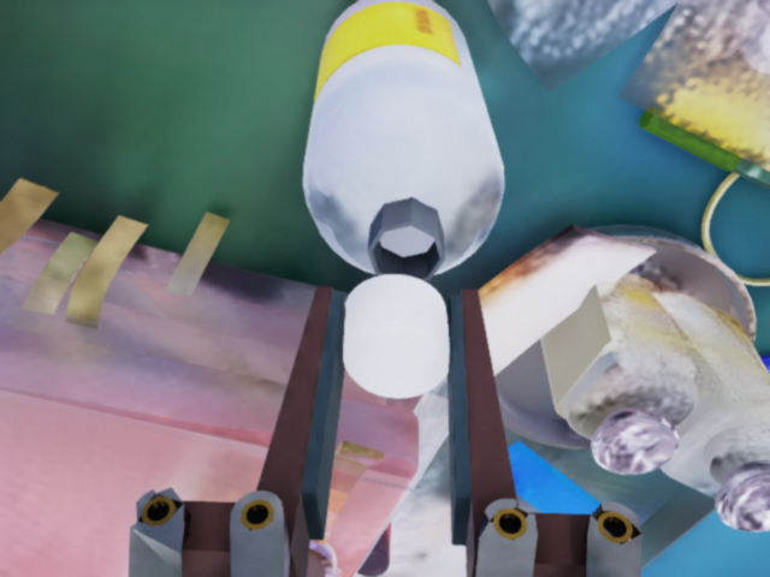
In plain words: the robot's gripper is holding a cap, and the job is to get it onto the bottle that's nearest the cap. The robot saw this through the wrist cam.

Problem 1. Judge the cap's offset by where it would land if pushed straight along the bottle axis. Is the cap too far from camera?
Yes
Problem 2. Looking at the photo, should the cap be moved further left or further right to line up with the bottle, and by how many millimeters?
Further right, 2.2 mm
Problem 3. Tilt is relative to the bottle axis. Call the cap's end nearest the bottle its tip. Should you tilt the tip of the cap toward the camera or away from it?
away
